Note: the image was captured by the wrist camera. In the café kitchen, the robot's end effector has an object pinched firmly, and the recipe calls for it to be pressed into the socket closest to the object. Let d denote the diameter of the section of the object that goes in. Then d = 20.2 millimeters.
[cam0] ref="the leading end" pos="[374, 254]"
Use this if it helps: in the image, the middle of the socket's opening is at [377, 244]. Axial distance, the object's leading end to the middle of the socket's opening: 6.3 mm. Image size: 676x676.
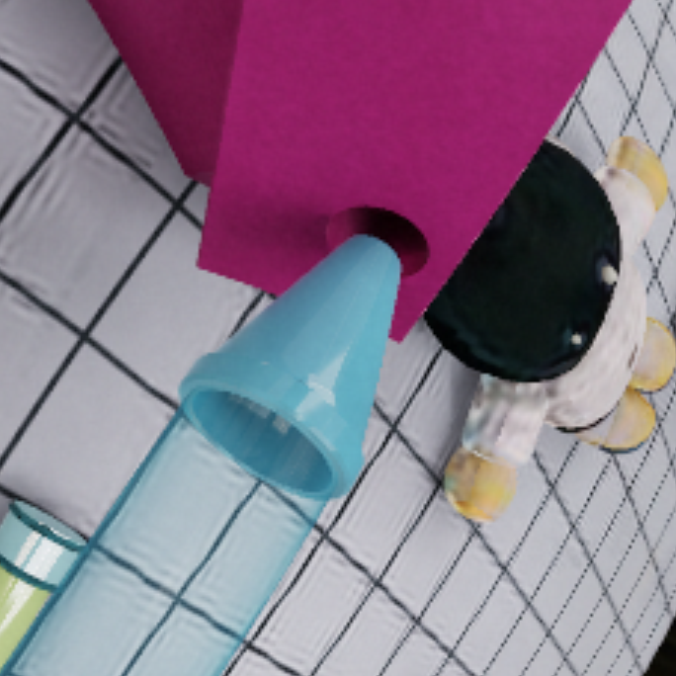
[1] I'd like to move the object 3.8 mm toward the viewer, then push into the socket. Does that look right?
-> Not yet. That move goes the wrong way. Tilt the object's tail end 14 degrees to the right, pivoting on its leading end. Move the object 3.8 mm away from the viewer. Then guide it straight in.
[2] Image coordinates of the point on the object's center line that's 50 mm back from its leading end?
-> [249, 461]
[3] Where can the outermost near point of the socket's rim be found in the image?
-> [384, 208]
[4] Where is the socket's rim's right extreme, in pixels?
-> [428, 258]
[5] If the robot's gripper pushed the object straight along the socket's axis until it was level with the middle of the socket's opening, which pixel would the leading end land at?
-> [379, 231]
